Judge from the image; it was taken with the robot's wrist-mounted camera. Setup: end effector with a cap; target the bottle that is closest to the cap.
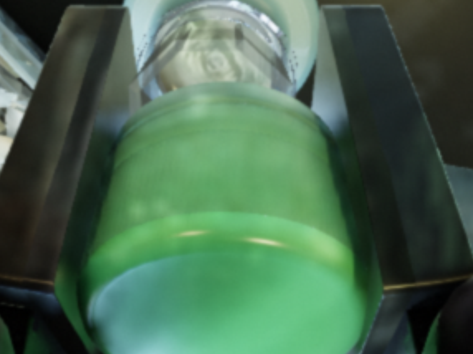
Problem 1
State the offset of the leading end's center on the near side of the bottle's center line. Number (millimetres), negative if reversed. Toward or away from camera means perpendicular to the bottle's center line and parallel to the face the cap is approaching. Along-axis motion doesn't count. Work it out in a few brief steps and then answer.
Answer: Leading end at (225, 180), bottle at (211, 119)
Gap along the axis ≈ 7.2 mm
Pushed straight on, it lands at (225, 156)
Its miss has a component of 36.8 px to the far side
Scale that way ≈ 7.73 px/mm
Offset = 36.8 / 7.73 = 4.8 mm
Answer: -4.8
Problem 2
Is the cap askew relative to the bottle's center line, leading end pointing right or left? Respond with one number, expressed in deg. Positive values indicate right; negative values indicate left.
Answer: -1
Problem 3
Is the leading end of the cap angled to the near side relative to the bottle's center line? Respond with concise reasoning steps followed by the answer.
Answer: Leading end at (225, 180)
20 mm back along its center line: (223, 328)
If it were straight, that would be at (223, 284)
The difference has a component of 48.7 px to the far side
At about 9.55 px/mm, that's 48.7 / 9.55 = 5.1 mm
Its back end leans asin(5.1 / 20) = 15° that way, so its leading end points to the near side
Answer: yes
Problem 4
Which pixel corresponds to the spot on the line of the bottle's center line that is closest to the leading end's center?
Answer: (208, 139)
